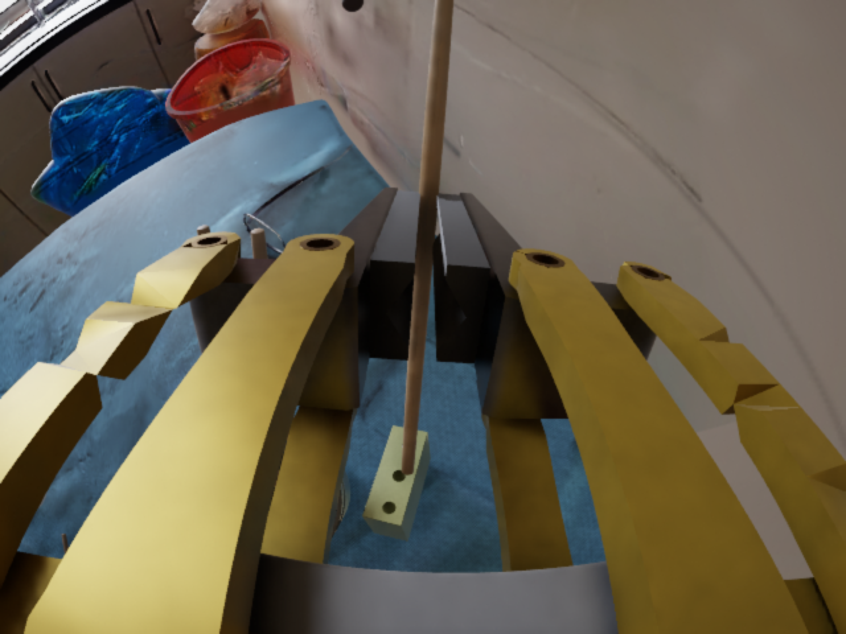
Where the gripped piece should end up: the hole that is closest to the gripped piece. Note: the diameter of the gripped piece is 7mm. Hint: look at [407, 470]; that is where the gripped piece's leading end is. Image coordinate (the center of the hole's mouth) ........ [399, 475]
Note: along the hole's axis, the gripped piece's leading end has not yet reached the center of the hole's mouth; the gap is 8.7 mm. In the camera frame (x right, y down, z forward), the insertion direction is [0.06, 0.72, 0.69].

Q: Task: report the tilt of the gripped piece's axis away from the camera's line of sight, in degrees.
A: 35°
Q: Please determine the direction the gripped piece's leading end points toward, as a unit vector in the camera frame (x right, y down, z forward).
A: [-0.07, 0.84, 0.53]
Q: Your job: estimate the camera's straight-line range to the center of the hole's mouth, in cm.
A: 22.6 cm
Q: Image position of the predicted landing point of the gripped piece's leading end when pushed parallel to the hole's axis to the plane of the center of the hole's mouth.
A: [408, 476]
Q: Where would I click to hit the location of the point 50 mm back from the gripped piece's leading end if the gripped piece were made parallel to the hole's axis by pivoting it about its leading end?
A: [396, 426]
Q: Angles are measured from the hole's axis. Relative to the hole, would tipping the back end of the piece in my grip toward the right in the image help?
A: No
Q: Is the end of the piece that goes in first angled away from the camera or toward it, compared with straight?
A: toward
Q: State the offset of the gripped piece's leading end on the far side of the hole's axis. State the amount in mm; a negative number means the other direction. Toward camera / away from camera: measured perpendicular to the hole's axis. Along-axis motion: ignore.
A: -2.0
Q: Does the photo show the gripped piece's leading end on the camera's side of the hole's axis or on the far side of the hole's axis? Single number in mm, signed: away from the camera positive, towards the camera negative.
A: -2.0
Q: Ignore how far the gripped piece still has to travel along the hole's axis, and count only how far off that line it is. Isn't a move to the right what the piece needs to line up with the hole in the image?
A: No
